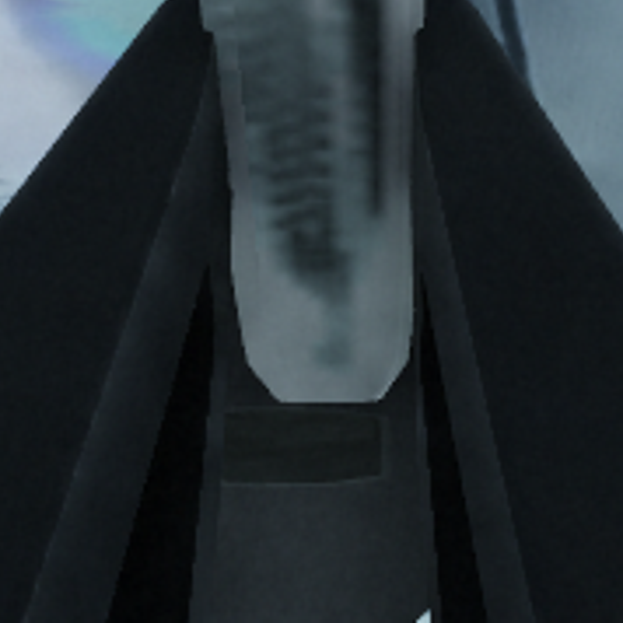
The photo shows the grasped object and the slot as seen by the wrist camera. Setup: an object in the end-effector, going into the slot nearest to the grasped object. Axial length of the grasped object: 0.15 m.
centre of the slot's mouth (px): (290, 446)
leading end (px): (328, 378)
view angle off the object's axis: 25°
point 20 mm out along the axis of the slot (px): (282, 518)
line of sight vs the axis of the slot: 11°
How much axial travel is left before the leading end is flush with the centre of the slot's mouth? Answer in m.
Unclear from nearly end-on: roughly 0.0020 to 0.0170 m. A look from the side would help.
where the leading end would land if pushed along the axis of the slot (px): (328, 368)
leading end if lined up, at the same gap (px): (289, 459)
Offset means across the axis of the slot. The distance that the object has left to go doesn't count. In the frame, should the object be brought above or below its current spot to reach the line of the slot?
Below
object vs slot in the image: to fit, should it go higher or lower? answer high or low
low
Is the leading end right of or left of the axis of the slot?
right
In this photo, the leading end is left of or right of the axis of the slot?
right
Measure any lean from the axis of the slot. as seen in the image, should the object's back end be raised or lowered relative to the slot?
it should be lowered.
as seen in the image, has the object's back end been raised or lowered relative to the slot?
it's been raised.
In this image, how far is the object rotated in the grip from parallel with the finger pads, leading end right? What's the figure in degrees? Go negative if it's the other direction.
0
